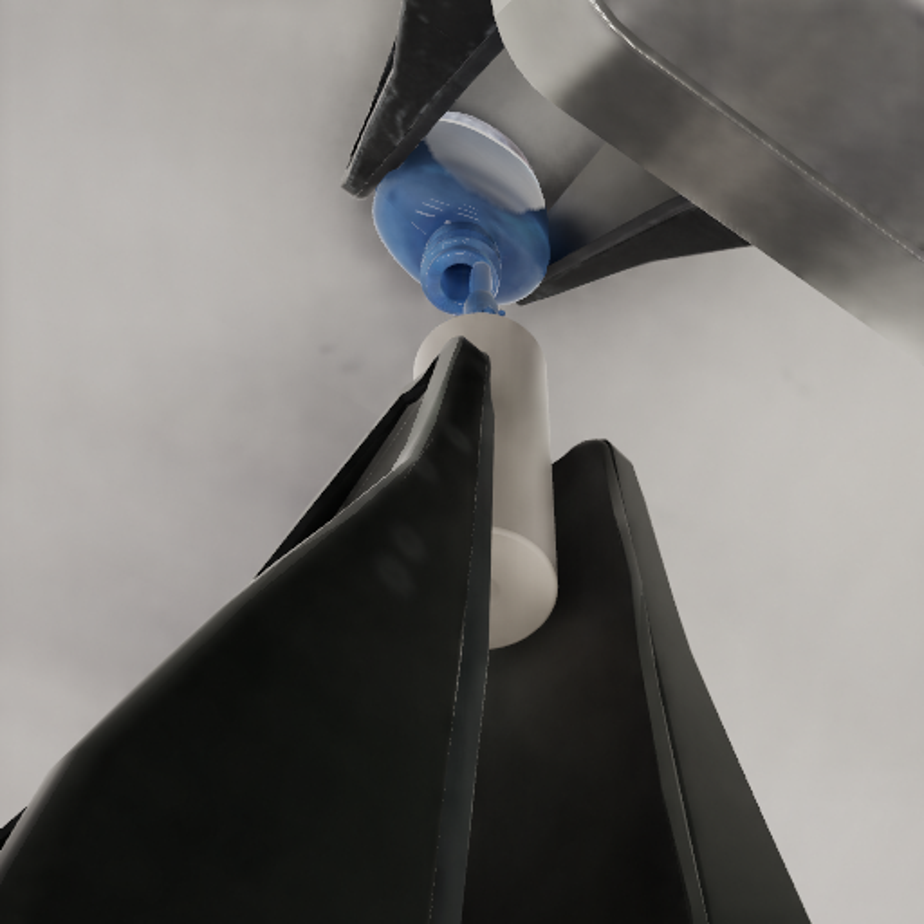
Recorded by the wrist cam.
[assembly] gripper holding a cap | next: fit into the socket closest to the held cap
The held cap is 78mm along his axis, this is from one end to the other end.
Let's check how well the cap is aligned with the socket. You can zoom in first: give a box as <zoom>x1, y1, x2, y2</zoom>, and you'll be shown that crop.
<zoom>400, 200, 590, 390</zoom>
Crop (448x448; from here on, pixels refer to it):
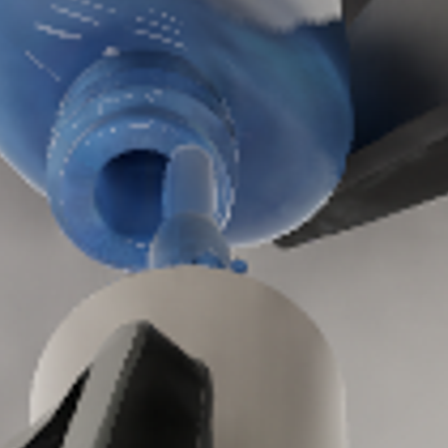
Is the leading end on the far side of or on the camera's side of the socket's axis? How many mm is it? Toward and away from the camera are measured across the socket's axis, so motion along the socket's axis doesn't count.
Camera's side, 4 mm
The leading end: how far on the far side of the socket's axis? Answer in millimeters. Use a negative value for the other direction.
-4
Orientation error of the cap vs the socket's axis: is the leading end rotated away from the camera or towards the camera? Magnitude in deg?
0°
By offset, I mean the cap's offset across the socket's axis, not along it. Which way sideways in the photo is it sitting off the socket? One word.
right
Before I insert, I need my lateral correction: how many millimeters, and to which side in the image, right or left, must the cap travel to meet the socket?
3 mm, left
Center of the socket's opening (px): (141, 195)
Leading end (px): (190, 155)
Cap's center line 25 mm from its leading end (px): (189, 329)
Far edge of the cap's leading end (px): (189, 175)
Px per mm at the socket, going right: 15.3
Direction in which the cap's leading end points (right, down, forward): [0.02, -0.54, 0.84]
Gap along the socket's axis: 2 mm
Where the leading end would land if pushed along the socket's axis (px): (190, 144)
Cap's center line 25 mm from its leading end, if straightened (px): (188, 330)
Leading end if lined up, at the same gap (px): (141, 206)
